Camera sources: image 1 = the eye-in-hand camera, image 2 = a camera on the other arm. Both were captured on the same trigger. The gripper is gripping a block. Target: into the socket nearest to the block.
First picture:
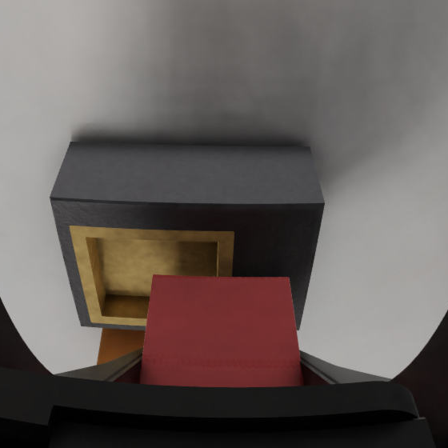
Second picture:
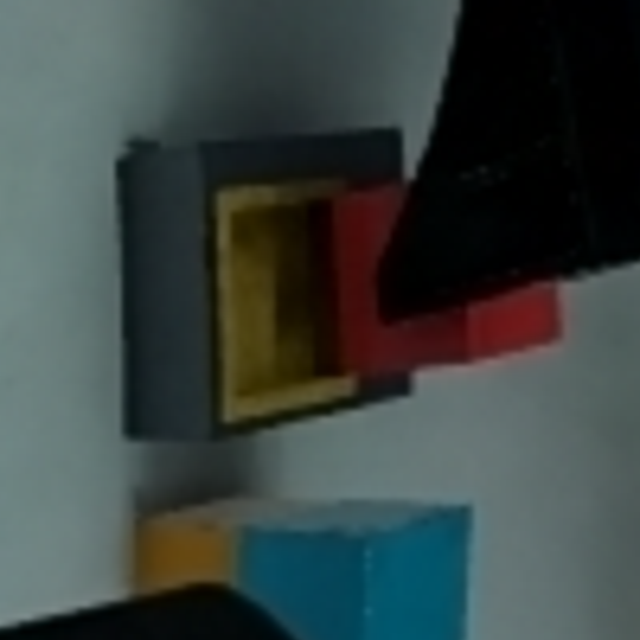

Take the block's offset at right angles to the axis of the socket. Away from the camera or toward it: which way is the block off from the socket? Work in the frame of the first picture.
toward
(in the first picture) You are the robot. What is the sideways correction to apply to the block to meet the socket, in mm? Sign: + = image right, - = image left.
-21.3 mm
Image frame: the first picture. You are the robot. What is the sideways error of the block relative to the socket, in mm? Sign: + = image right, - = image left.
+21.3 mm
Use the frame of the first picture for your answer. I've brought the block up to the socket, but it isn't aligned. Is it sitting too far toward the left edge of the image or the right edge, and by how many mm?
The right edge, 21.3 mm
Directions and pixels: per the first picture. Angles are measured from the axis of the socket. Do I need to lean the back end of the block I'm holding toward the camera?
No.
